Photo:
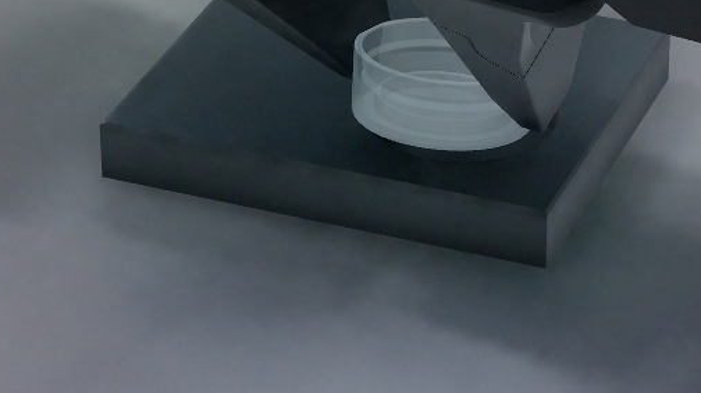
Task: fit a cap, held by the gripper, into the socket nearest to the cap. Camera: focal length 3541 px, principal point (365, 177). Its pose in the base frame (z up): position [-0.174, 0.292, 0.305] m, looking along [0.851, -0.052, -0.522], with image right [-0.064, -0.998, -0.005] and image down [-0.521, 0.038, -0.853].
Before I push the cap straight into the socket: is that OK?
Not yet. Swing the cap's tail end 4.5° to the left and 9.3° toward the viewer, pivoting on its bottom. Shift the cap 3.2 mm to the right and 8.6 mm away from the viewer. Then push it straight in.
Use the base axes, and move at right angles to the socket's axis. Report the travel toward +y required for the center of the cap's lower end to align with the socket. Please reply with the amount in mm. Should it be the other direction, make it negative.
-3.9
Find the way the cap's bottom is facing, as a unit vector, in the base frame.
[-0.15, 0.09, -0.98]
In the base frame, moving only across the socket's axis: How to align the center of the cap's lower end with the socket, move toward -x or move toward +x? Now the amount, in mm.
8.3 mm +x
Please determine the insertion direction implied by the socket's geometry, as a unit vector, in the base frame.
[0.00, 0.00, -1.00]
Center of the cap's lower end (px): (441, 117)
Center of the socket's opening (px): (461, 110)
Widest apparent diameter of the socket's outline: 196 px
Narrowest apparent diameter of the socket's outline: 99 px
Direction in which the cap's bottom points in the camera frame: [-0.08, 0.92, 0.38]
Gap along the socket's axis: 3.7 mm
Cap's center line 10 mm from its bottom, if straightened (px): (442, 64)
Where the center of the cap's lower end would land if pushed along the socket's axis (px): (441, 137)
